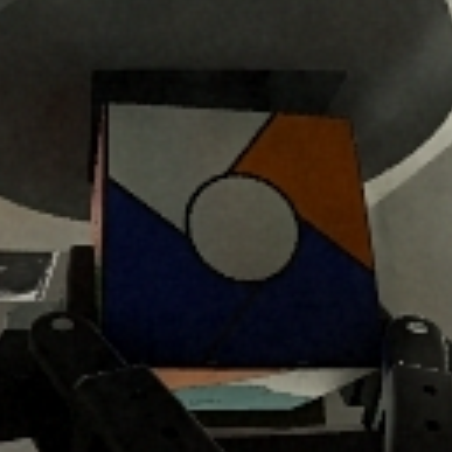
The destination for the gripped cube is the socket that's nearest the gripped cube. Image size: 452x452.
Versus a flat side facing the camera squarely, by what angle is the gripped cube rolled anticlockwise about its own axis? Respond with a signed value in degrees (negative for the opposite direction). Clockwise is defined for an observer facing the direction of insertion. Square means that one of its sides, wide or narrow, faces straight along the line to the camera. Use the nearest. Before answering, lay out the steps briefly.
Across its leading end, its midline runs from (96, 163) to (312, 174)
Square to the camera, that would run from (97, 175) to (318, 162)
So it's rolled about 13° clockwise
Answer: -13
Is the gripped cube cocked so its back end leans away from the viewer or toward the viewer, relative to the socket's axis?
toward
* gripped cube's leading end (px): (208, 168)
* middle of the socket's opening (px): (204, 133)
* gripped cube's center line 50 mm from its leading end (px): (216, 362)
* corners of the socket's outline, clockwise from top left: (92, 69), (349, 71), (282, 179), (88, 183)
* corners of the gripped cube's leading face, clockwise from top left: (103, 99), (353, 116), (281, 218), (90, 210)
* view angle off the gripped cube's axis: 62 degrees
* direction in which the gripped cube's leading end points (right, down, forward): [0.04, -0.91, 0.41]
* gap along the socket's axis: 8.4 mm
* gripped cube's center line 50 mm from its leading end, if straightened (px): (227, 363)
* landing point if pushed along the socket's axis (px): (204, 139)
